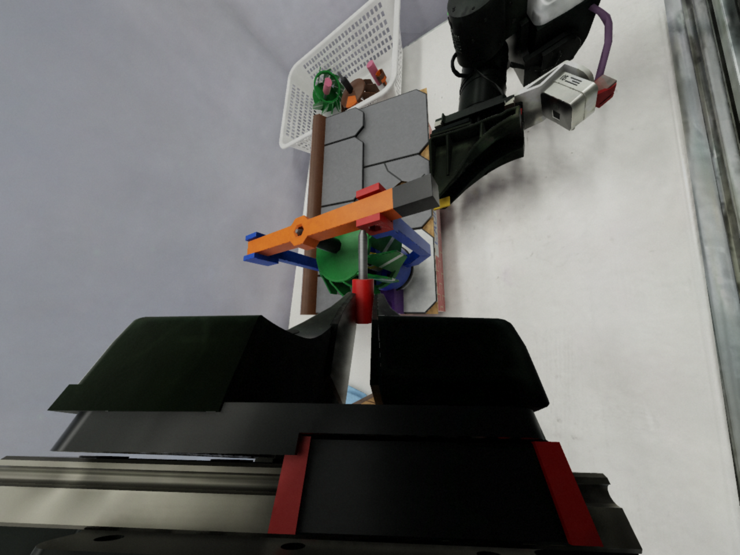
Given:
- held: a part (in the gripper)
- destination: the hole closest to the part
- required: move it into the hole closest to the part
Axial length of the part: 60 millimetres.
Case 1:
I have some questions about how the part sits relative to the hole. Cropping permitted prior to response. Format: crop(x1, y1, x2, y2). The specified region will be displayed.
crop(330, 190, 430, 290)
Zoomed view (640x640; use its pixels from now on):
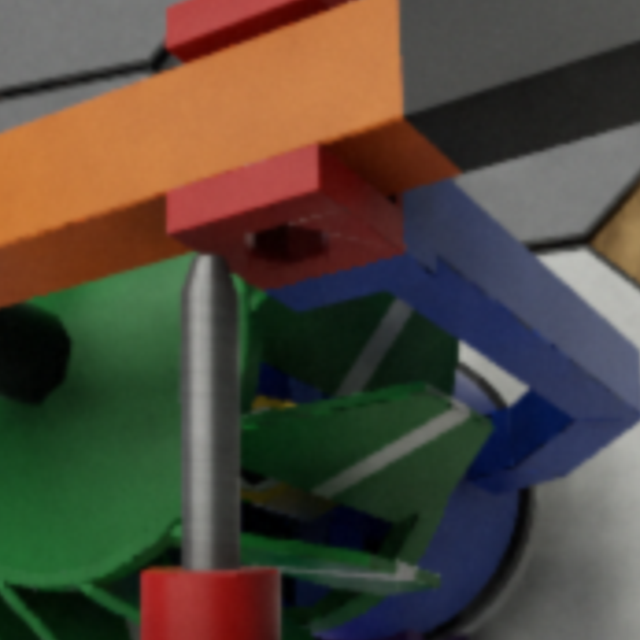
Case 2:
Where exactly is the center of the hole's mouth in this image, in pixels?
(286, 244)
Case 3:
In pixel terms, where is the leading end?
(209, 255)
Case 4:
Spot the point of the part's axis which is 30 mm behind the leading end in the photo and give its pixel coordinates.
(211, 549)
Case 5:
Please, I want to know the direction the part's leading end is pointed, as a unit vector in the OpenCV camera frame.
[-0.01, -1.00, -0.04]
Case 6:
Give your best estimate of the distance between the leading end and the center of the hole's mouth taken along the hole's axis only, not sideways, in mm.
1.5 mm
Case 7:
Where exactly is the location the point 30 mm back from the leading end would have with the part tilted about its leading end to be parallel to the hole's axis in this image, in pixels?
(212, 543)
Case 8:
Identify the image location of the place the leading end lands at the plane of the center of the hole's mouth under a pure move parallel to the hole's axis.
(208, 241)
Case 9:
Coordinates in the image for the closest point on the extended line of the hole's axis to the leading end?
(287, 258)
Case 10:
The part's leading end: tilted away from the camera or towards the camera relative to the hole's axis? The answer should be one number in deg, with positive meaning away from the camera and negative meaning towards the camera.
-13
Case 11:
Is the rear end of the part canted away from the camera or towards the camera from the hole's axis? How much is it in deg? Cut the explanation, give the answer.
away, 13°
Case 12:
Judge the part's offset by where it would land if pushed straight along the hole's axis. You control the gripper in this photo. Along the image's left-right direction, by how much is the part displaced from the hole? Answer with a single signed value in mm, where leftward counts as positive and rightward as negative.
+8.0 mm
